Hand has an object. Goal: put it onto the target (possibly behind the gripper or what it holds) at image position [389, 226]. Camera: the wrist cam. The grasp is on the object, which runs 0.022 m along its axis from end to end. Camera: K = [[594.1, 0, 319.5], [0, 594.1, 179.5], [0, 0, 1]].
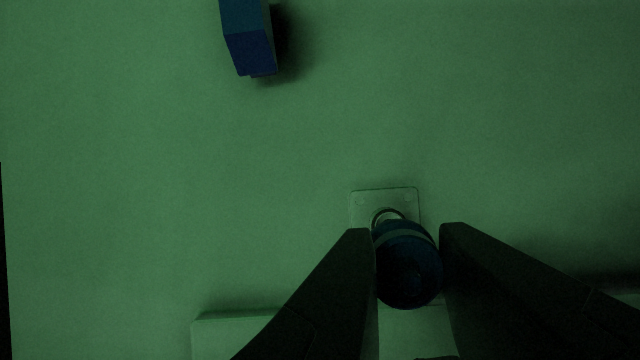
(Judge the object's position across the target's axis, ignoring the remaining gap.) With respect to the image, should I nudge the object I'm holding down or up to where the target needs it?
up
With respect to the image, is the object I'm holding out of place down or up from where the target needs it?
down
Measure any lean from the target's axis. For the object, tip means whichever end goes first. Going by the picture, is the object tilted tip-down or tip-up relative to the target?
tip-up
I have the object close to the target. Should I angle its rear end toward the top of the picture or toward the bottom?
Top
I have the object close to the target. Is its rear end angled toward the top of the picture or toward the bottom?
Bottom
